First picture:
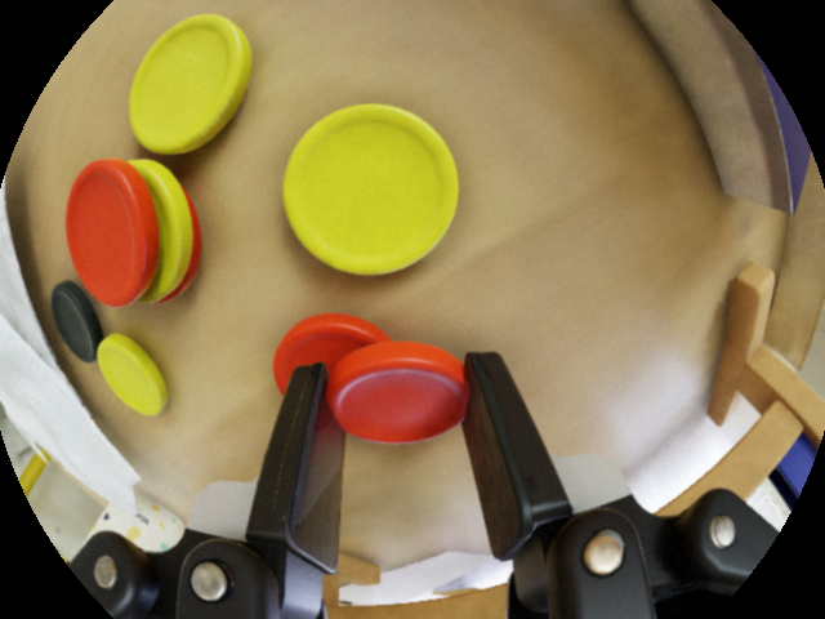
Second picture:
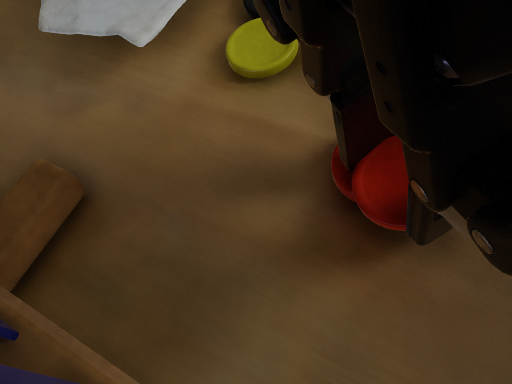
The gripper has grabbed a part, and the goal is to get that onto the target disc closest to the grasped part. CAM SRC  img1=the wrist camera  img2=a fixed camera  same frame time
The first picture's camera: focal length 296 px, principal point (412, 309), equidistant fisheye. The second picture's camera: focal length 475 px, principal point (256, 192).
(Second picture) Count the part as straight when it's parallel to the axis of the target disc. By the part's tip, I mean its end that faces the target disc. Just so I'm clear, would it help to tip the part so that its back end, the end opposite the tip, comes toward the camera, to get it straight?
No

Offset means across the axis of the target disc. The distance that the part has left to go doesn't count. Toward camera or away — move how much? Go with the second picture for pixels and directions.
11.4 mm away from the camera.

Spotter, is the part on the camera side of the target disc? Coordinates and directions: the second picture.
Yes

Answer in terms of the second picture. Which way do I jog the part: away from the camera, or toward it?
away

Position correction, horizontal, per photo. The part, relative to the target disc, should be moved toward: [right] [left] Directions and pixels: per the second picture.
Left

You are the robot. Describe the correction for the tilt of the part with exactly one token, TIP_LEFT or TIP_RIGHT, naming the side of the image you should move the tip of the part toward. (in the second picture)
TIP_LEFT

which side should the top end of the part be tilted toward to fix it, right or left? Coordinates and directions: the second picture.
right
